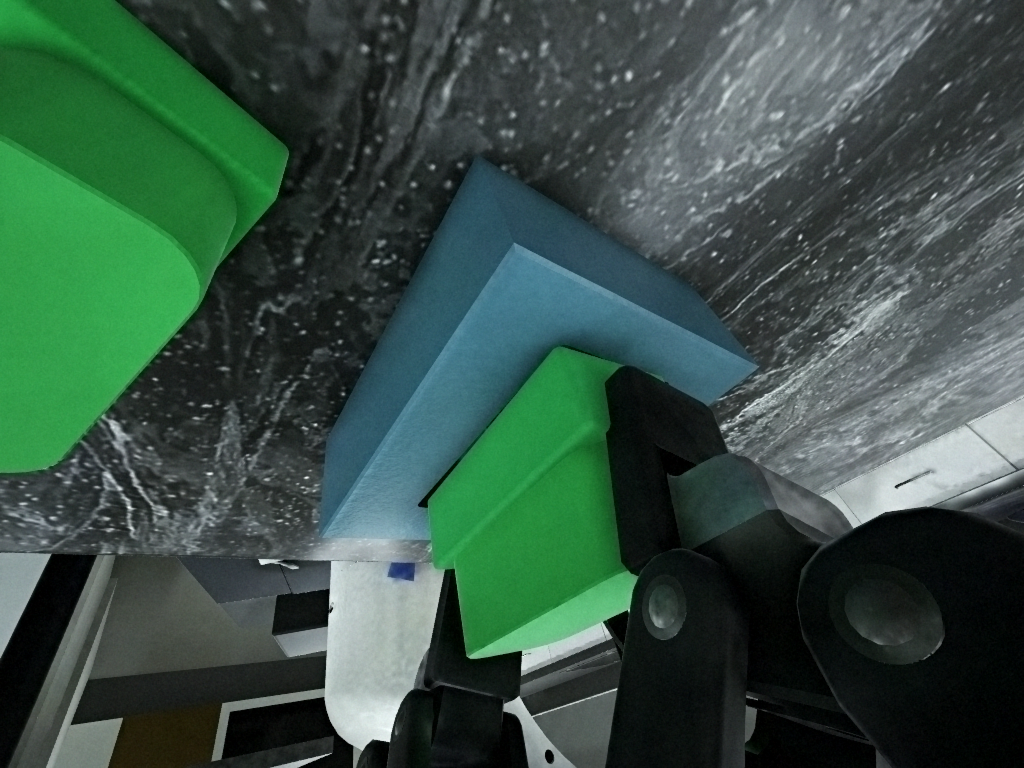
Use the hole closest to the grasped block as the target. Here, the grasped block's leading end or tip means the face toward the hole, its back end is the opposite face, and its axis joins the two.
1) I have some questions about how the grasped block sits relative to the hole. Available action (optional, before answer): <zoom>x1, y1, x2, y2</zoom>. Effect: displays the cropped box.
<zoom>210, 208, 770, 768</zoom>
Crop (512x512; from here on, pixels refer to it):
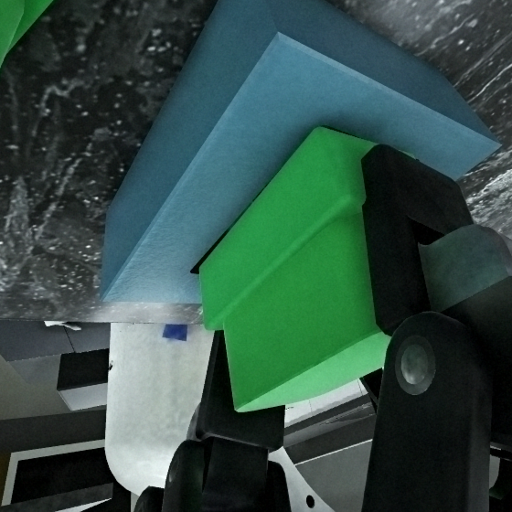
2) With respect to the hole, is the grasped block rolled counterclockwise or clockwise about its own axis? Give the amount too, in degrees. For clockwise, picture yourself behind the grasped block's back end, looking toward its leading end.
counterclockwise, 3°
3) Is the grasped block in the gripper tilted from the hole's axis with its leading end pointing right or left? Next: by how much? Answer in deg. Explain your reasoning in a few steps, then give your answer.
Leading end at (295, 217)
30 mm back along its center line: (329, 329)
If it were straight, that would be at (328, 329)
The difference has a component of 0.6 px right
At about 4.46 px/mm, that's 0.6 / 4.46 = 0.1 mm
Its back end leans asin(0.1 / 30) = 0° that way
So: 0°
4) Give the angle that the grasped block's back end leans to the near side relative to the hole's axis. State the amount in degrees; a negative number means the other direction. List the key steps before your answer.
If it were straight, the grasped block would be seen about 60° from end-on
It's seen about 61° from end-on
Its back end leans 61 - 60 = 1° to the far side, so its leading end points to the near side
So: -1
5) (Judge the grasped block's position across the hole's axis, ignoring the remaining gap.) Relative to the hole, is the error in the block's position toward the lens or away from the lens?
Toward the lens
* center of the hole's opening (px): (295, 221)
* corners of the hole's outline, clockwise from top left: (320, 123), (422, 161), (280, 279), (188, 273)
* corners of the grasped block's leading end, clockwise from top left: (316, 124), (415, 153), (282, 271), (197, 268)
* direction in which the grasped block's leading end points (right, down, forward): [-0.22, -0.75, 0.62]
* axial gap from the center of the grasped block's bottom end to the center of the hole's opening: 0.7 mm
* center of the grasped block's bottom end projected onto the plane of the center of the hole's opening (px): (294, 214)
